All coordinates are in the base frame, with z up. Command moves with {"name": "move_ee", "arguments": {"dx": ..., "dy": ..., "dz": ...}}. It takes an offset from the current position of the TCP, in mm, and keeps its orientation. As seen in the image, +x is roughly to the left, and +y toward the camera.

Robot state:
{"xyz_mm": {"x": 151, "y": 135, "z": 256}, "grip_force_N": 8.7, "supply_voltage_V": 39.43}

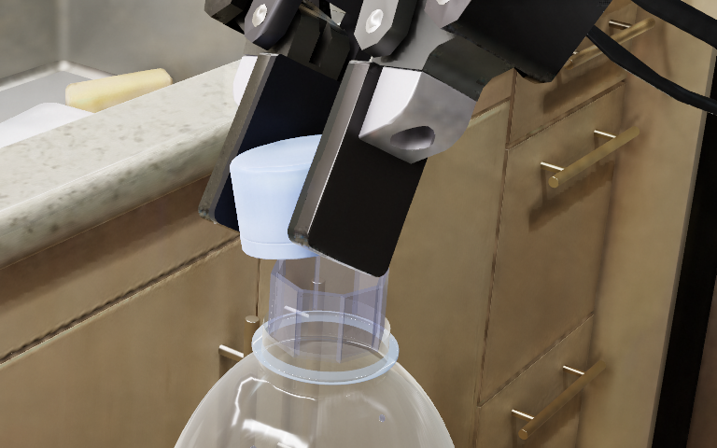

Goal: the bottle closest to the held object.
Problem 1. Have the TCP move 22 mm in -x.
{"name": "move_ee", "arguments": {"dx": -22, "dy": 0, "dz": 0}}
